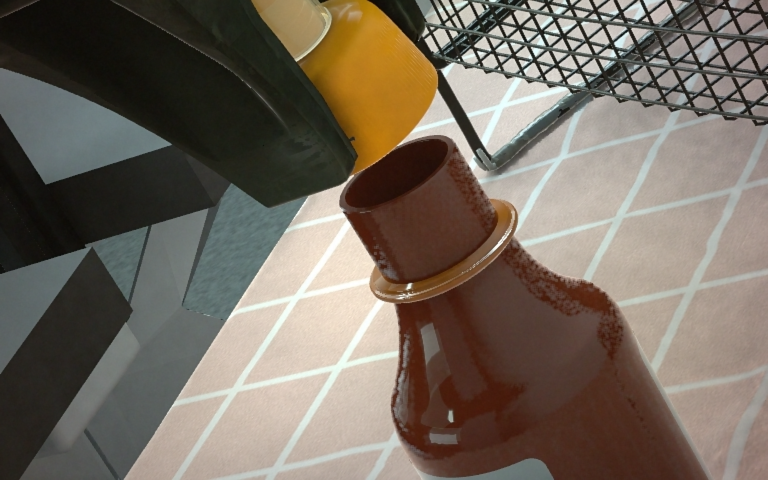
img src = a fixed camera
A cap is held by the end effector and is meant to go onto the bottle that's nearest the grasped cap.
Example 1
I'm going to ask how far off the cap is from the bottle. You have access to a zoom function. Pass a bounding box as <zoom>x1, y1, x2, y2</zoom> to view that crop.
<zoom>220, 0, 550, 330</zoom>
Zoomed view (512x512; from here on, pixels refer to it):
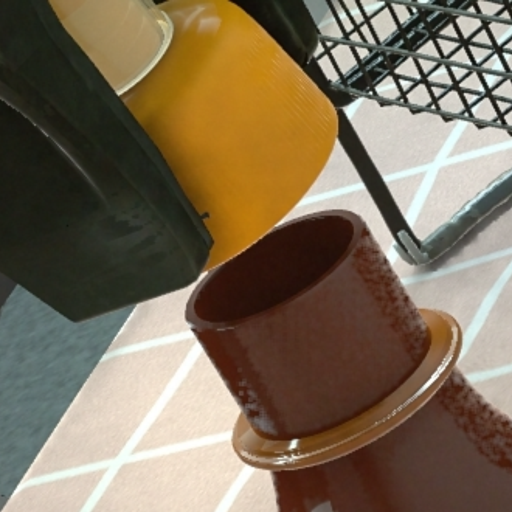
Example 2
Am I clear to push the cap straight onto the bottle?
No. Swing the cap's back end 8 degrees to the right and 5 degrees away from the viewer, pivoting on its lower end. Then guide it straight on.
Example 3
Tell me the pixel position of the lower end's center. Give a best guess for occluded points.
(229, 190)
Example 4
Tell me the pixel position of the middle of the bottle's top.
(273, 268)
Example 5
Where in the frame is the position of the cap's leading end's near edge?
(260, 241)
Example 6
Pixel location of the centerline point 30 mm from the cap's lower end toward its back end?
(81, 10)
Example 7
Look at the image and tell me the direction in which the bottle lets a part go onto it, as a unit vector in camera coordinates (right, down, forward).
[0.47, 0.80, 0.39]
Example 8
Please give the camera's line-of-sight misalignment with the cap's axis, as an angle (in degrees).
65 degrees
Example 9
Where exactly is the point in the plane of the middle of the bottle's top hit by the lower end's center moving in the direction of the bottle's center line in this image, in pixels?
(273, 266)
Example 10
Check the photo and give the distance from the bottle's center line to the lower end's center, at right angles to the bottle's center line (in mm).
0.5 mm
